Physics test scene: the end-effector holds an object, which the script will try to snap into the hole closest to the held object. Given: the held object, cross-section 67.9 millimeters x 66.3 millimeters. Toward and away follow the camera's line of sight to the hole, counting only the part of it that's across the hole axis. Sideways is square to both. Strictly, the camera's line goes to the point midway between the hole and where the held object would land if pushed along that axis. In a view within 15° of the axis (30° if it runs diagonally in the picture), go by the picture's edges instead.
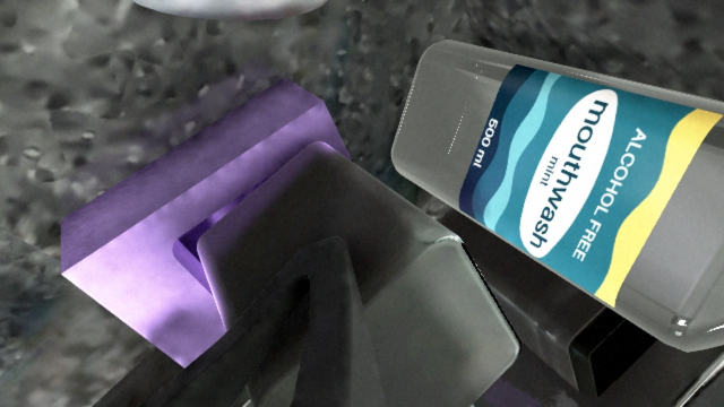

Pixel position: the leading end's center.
[304, 241]
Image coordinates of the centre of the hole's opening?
[277, 250]
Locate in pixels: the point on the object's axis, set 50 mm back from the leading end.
[356, 306]
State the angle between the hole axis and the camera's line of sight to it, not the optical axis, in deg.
39°
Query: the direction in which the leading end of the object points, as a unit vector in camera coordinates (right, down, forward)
[-0.46, -0.38, 0.80]
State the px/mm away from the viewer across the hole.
1.7
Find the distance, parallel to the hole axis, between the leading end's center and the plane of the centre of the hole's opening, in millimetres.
10.4 mm
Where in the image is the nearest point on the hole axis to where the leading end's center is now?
[286, 263]
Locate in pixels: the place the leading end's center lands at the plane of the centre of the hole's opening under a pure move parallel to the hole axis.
[295, 229]
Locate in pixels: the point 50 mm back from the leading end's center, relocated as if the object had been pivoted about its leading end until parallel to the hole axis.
[362, 313]
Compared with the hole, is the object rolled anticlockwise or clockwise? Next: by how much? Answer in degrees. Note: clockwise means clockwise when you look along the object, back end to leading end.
anticlockwise, 7°
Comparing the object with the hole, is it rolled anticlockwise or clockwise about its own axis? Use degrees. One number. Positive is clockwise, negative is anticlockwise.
-7
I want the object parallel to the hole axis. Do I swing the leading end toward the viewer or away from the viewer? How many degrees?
toward, 5°
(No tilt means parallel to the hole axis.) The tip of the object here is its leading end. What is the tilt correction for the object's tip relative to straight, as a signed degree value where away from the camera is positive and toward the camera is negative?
-5°
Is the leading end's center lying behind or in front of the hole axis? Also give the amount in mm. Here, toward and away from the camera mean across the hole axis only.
in front, 3.8 mm
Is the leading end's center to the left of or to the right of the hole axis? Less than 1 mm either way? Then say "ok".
right
